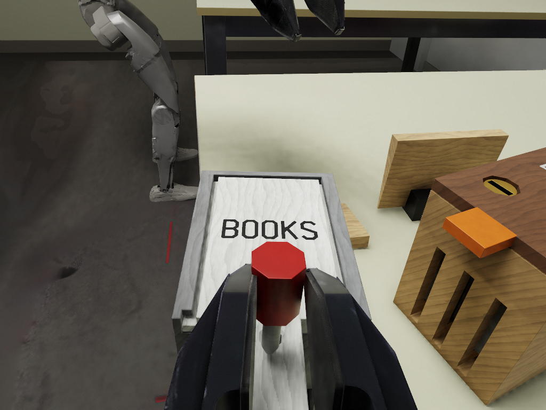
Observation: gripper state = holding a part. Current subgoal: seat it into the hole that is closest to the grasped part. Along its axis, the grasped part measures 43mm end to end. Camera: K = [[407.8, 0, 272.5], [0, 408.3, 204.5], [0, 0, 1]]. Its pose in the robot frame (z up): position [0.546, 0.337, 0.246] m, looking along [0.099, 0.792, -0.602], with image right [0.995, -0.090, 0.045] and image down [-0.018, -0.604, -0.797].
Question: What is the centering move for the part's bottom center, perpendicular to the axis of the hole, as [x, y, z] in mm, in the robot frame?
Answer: [1.5, 7.2, 0.0]
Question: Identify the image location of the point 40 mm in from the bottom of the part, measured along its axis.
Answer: [277, 266]
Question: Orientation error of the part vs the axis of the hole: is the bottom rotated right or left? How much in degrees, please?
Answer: left, 1 deg
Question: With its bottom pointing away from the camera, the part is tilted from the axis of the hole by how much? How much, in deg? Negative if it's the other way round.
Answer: -1
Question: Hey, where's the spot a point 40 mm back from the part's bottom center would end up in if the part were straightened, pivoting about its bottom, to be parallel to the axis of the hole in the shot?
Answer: [275, 268]
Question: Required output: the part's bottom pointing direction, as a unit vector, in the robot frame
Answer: [-0.02, -0.02, -1.00]
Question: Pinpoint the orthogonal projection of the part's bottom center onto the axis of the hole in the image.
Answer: [272, 332]
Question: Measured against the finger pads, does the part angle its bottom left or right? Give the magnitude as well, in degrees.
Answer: left, 3 deg
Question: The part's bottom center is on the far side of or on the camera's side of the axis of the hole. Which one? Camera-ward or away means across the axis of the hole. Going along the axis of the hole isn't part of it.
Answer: camera's side
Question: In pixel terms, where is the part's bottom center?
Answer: [269, 351]
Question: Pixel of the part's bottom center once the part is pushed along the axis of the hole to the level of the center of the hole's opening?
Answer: [269, 354]
